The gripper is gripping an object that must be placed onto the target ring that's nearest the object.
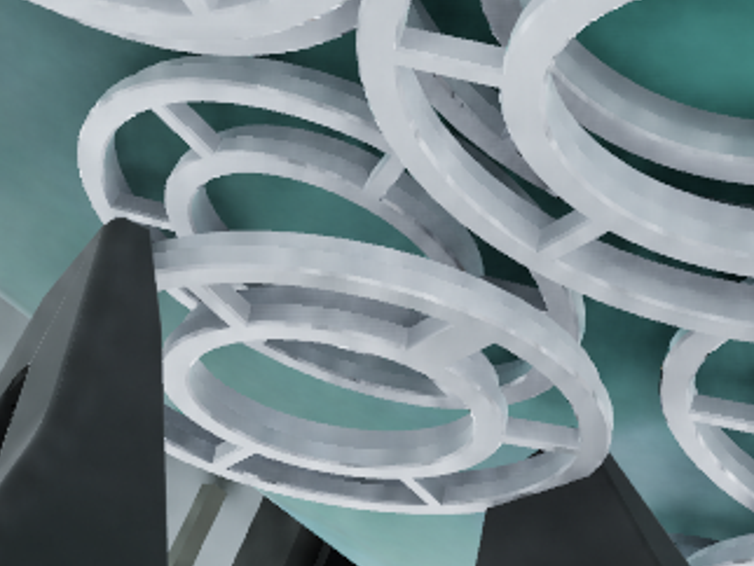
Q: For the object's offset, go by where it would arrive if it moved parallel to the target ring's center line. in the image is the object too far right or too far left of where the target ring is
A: too far right

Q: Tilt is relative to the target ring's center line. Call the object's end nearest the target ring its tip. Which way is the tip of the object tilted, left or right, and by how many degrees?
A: Left, 12 degrees

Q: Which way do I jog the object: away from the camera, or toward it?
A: toward

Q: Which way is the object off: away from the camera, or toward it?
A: away
